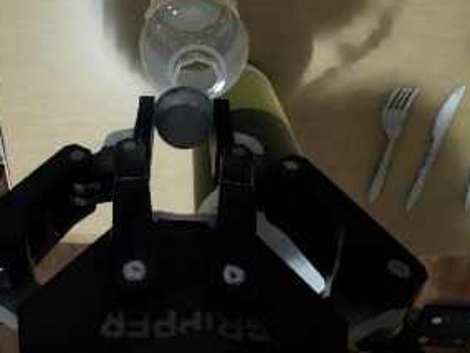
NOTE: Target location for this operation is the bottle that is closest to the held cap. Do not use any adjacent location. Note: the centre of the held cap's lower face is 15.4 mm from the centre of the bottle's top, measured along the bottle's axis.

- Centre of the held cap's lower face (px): [184, 113]
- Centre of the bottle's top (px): [197, 80]
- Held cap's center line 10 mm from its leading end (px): [184, 125]
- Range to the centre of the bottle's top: 20.6 cm
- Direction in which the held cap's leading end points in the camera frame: [0.03, -0.51, 0.86]
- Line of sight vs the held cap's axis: 32 deg
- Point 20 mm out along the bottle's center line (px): [198, 98]
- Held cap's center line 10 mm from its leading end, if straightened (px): [184, 124]
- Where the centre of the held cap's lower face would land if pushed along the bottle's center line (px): [184, 99]
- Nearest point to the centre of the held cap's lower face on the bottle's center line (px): [198, 94]
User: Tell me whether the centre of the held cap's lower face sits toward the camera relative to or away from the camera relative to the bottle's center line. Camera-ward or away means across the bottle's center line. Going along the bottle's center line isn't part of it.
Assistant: Away
